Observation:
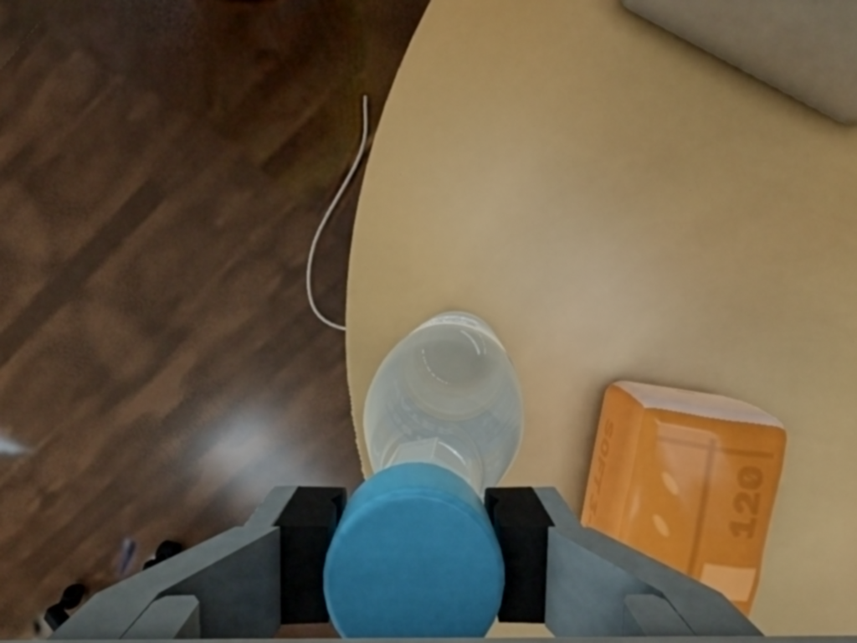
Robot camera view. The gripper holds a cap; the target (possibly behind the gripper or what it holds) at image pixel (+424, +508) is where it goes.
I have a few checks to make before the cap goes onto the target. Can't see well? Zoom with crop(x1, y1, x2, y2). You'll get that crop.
crop(250, 383, 510, 643)
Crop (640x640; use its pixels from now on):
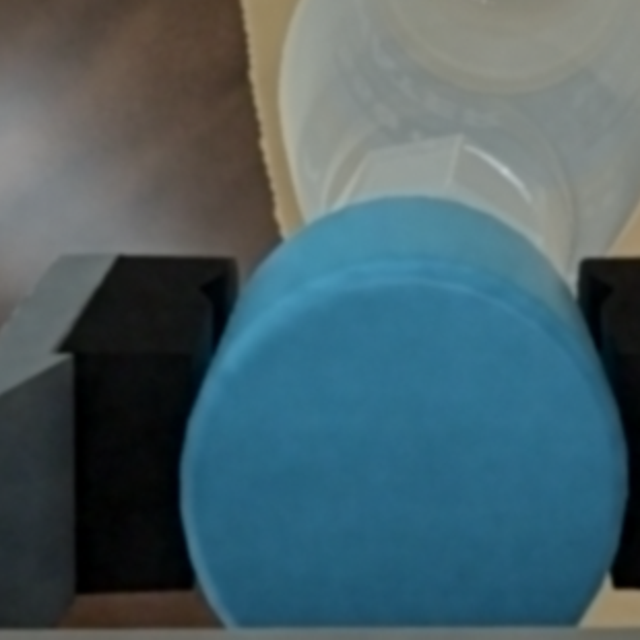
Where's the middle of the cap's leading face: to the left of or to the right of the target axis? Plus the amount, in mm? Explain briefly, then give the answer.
Leading end at (406, 375), target at (429, 310)
Gap along the axis ≈ 9.3 mm
Pushed straight on, it lands at (420, 313)
Its miss has a component of 7.6 px to the left
Scale that way ≈ 10.84 px/mm
Offset = 7.6 / 10.84 = 0.7 mm
Final answer: left, 0.7 mm
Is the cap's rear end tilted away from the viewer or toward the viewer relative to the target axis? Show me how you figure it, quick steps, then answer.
If it were straight, the cap would be seen about 34° from end-on
It's seen about 28° from end-on
Its rear end leans 34 - 28 = 6° toward the viewer, so its leading end points away from the viewer
Final answer: toward
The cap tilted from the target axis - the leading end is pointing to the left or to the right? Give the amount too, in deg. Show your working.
Leading end at (406, 375)
10 mm back along its center line: (405, 448)
If it were straight, that would be at (387, 460)
The difference has a component of 15.2 px to the right
At about 13.79 px/mm, that's 15.2 / 13.79 = 1.1 mm
Its rear end leans asin(1.1 / 10) = 6° that way, so its leading end points to the left
Final answer: left, 6 deg
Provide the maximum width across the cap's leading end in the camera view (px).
377 px
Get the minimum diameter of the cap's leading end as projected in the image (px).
367 px
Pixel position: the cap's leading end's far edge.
(368, 560)
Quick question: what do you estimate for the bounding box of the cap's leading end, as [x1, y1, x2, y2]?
[220, 190, 590, 561]
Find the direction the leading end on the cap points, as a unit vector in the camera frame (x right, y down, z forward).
[-0.03, 0.02, 1.00]
